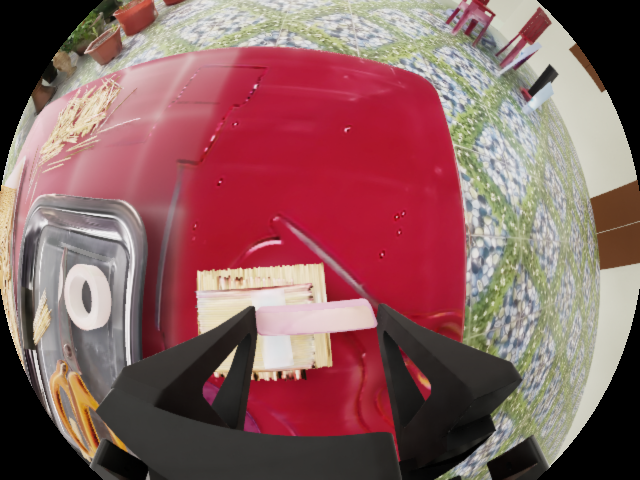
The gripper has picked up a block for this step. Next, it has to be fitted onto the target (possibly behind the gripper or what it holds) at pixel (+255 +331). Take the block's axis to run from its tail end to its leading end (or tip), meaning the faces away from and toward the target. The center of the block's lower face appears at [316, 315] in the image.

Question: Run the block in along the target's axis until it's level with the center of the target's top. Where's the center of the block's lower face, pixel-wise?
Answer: [314, 313]

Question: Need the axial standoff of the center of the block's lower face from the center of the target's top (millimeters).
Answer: 7.9

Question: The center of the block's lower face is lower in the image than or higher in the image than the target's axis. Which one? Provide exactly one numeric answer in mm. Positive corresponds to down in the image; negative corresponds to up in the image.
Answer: -11.2

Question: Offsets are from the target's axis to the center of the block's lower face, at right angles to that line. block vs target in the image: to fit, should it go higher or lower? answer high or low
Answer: low

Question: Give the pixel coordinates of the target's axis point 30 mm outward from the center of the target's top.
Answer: [246, 346]

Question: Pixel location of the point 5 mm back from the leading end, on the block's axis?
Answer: [315, 318]

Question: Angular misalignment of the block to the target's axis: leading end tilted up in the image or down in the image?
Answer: up

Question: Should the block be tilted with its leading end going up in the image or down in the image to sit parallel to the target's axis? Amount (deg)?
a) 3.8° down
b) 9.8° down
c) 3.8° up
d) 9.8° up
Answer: b

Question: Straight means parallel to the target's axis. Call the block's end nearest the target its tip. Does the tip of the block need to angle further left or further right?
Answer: Further left

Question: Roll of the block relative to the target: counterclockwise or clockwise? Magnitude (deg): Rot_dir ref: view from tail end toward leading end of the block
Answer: 0.9° counterclockwise

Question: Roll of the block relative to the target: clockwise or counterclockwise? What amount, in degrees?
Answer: 0.9° counterclockwise
